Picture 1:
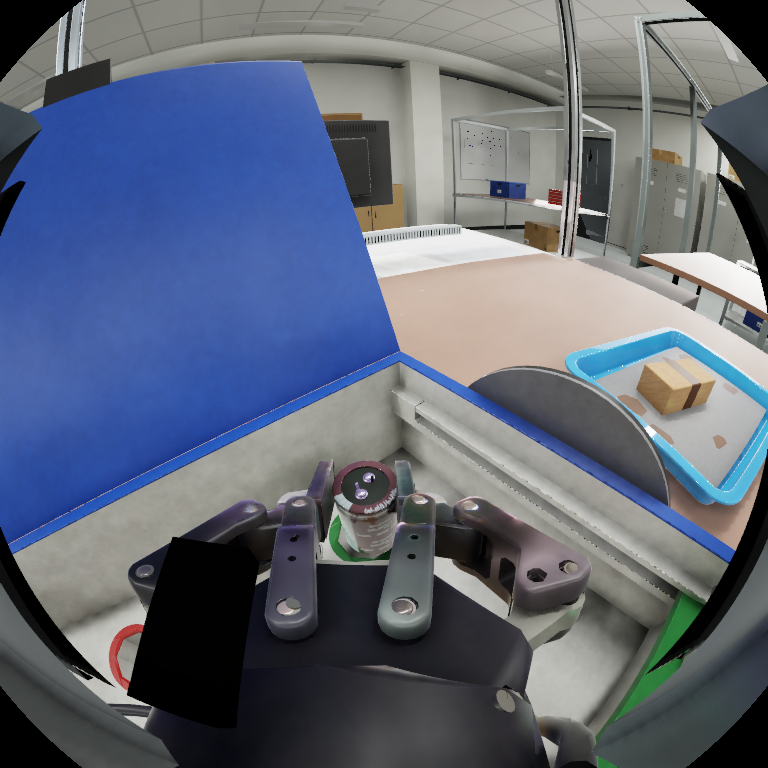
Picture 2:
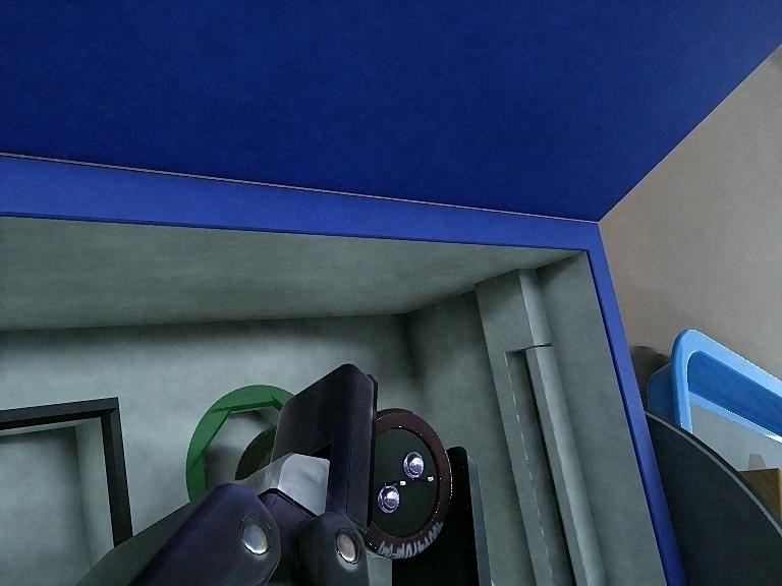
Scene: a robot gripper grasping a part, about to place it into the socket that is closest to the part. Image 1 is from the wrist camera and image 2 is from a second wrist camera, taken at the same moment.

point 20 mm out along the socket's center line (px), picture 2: [307, 461]
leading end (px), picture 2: [284, 484]
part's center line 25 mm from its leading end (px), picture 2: [342, 482]
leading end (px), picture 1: [372, 531]

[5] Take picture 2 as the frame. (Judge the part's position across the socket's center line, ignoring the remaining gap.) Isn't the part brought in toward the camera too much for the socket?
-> No
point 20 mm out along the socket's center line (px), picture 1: [362, 514]

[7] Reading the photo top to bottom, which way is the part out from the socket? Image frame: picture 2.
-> Toward the bottom

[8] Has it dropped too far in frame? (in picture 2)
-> Yes
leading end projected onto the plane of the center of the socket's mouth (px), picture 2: [271, 485]
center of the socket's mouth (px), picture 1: [366, 533]
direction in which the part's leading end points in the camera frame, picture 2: [-0.65, 0.22, 0.73]
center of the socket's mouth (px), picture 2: [264, 467]

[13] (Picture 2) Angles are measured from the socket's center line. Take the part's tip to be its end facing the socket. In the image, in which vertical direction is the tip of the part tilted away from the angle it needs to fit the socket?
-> Up

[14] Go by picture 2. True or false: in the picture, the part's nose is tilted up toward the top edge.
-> True

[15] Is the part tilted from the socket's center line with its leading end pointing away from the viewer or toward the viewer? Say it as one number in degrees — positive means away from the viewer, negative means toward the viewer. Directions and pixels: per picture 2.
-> 1.0

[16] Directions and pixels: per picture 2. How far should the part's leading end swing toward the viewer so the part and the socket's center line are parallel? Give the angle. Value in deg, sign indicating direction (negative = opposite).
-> 1.0
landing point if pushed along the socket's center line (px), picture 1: [373, 537]
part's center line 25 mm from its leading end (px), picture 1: [368, 509]
